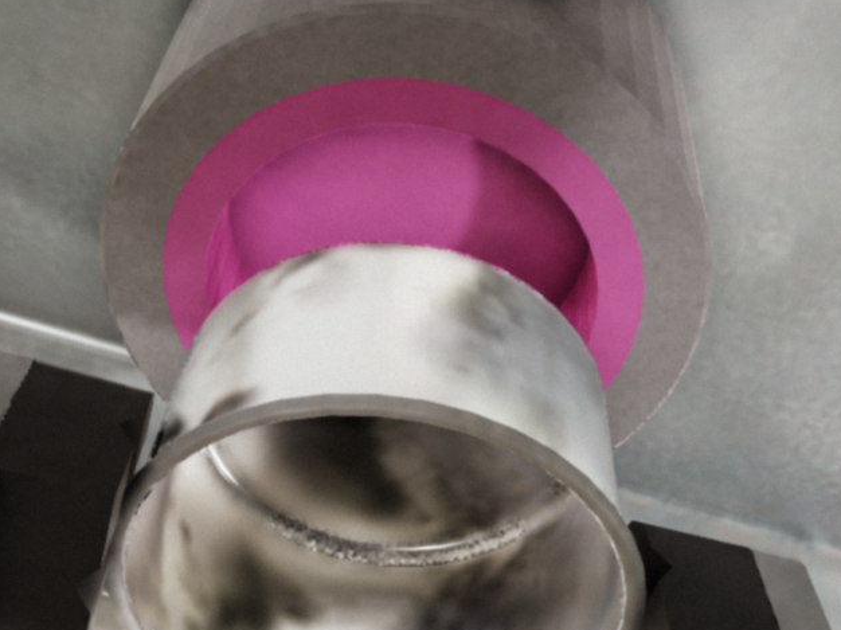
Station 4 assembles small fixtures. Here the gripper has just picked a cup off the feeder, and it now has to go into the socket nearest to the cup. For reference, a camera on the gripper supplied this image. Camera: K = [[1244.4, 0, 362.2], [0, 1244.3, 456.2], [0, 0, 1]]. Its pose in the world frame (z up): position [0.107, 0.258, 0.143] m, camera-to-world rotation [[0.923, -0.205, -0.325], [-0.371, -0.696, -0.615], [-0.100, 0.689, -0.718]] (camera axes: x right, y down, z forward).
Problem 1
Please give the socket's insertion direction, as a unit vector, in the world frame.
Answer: [0.00, 0.00, -1.00]
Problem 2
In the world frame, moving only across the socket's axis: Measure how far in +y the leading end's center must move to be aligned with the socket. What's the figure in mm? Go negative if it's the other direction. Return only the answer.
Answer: -3
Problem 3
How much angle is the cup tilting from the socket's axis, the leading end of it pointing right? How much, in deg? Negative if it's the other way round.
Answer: -1
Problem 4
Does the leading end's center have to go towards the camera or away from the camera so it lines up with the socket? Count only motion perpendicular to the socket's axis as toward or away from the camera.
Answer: away
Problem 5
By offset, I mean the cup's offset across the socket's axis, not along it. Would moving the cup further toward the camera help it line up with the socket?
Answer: No
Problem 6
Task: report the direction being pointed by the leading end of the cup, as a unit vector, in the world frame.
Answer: [-0.01, -0.01, -1.00]
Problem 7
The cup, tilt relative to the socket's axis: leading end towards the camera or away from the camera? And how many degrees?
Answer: away, 1°
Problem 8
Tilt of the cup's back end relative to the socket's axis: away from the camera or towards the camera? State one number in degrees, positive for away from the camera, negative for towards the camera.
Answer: -1
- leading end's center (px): [391, 410]
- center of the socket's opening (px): [398, 301]
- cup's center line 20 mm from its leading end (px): [373, 570]
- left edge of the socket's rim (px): [204, 276]
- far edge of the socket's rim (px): [380, 442]
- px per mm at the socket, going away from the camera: 7.5
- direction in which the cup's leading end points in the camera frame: [0.09, -0.68, 0.73]
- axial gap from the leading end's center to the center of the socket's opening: 21 mm
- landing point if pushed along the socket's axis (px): [408, 276]
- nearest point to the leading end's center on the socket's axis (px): [380, 434]
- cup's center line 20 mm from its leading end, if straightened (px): [371, 572]
